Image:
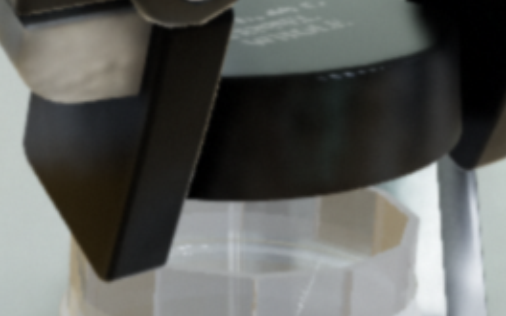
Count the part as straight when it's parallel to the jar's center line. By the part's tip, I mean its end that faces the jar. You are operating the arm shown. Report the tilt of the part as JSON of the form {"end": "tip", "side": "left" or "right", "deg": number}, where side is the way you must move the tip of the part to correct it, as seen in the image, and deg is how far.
{"end": "tip", "side": "left", "deg": 6}
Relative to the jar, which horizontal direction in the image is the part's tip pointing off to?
Right
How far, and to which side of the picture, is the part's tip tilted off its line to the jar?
6° to the right
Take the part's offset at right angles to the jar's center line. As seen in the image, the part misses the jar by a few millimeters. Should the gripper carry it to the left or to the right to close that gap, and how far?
To the left, 1.7 mm
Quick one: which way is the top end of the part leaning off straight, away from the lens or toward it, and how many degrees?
Toward the lens, 2°
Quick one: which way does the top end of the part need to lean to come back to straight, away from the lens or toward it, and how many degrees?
Away from the lens, 2°
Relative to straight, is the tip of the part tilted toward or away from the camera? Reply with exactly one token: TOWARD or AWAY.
AWAY
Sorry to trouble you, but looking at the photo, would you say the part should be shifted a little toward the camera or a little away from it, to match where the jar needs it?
toward
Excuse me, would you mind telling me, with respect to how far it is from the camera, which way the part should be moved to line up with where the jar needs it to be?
Nearer the camera
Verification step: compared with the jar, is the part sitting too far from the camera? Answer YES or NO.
YES
